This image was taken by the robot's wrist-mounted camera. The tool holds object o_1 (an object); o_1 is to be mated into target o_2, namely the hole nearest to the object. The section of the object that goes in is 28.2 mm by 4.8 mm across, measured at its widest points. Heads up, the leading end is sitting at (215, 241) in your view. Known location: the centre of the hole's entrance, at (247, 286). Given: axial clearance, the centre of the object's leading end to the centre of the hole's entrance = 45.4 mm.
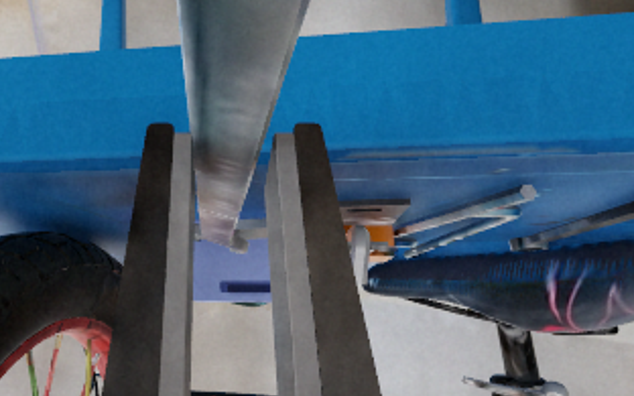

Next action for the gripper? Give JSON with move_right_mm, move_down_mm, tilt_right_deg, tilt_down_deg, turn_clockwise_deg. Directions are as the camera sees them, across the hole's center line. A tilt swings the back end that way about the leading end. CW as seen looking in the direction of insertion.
{"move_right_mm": 11.4, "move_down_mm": 18.2, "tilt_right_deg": -8, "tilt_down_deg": -1, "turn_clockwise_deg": -17}
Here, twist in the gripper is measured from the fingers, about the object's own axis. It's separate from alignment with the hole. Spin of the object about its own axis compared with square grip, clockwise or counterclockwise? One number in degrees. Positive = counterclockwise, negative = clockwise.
-17
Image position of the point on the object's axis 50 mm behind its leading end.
(217, 225)
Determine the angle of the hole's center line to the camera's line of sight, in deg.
4°
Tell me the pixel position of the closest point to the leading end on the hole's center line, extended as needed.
(242, 282)
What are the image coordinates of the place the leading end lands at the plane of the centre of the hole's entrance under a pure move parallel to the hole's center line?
(225, 252)
